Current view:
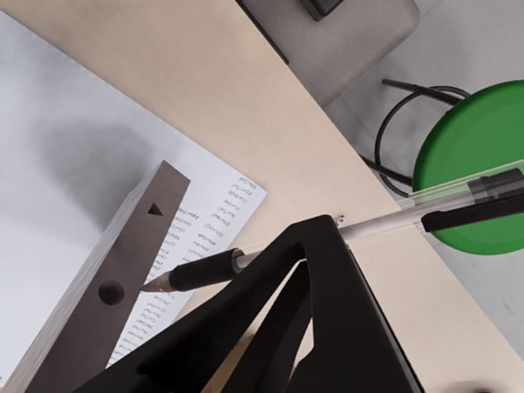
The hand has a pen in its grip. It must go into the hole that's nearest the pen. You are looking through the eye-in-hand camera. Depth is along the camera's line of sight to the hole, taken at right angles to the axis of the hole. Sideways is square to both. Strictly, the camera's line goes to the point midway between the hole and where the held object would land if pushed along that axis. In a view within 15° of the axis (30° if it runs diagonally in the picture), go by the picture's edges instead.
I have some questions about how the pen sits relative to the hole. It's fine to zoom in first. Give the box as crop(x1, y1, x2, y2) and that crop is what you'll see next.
crop(80, 240, 200, 360)
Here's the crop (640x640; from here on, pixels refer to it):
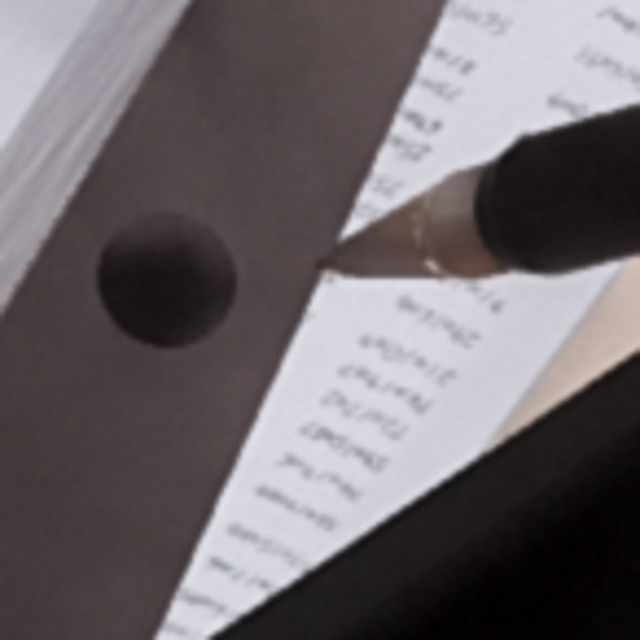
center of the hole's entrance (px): x=168, y=278
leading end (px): x=318, y=266
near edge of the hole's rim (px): x=109, y=317
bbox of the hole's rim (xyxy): [97, 210, 236, 348]
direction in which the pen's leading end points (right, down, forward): [-0.83, 0.31, 0.47]
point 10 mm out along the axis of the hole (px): x=229, y=234
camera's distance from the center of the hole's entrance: 16.6 cm
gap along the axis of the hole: 1.00 cm
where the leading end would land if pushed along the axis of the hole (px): x=256, y=307
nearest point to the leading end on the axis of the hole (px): x=229, y=234
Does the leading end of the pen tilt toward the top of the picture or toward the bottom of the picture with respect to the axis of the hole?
up
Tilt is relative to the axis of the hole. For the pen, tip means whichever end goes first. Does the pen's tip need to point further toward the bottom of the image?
Yes
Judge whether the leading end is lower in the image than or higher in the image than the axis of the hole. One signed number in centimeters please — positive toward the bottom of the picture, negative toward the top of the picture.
0.61
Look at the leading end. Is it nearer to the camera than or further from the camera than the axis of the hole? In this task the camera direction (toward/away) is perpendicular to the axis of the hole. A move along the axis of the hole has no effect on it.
further
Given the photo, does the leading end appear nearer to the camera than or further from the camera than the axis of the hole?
further
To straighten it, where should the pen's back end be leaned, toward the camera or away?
It should be leaned toward the camera.
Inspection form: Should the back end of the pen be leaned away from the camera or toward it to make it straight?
The back end should be leaned 3° toward the camera.
